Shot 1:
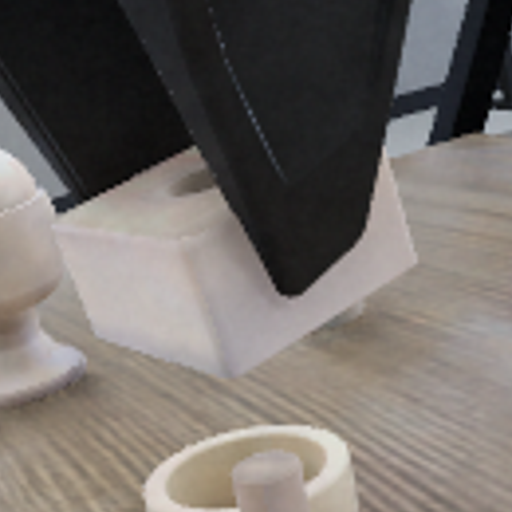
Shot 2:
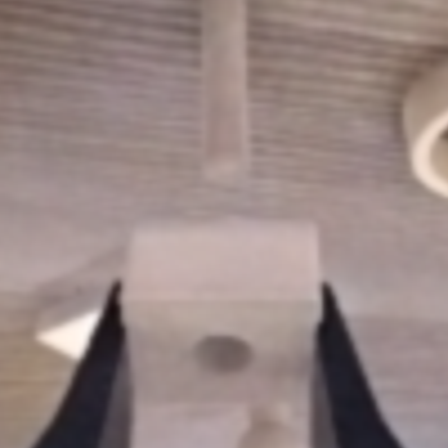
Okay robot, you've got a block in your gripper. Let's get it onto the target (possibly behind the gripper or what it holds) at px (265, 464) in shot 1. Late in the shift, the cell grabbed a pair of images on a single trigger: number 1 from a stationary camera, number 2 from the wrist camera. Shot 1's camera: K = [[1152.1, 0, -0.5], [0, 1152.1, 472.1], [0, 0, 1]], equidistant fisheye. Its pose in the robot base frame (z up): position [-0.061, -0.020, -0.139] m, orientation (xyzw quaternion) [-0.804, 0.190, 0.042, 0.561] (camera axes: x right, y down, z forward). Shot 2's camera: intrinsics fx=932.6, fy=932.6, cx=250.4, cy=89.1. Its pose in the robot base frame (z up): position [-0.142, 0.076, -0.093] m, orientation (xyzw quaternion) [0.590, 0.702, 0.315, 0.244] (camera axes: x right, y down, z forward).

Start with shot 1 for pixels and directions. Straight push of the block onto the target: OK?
Not yet. Swing the block's back end 6° to the right and 5° further from the camera, pivoting on its leading end. Shift the block 2 mm to the left and 1 mm nearer to the camera. Then push it straight on.
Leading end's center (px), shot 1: [249, 300]
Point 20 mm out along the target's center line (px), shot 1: [231, 311]
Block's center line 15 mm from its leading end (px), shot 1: [208, 182]
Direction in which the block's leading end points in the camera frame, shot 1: [0.38, 0.83, 0.41]
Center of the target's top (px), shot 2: [225, 170]
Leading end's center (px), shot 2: [222, 275]
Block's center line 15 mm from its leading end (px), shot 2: [221, 351]
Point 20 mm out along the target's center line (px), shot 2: [226, 265]
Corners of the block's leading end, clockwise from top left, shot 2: [127, 217], [317, 217], [307, 327], [138, 327]
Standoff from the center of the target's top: 21 mm
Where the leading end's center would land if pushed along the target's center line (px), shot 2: [221, 178]
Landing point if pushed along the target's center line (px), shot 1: [283, 458]
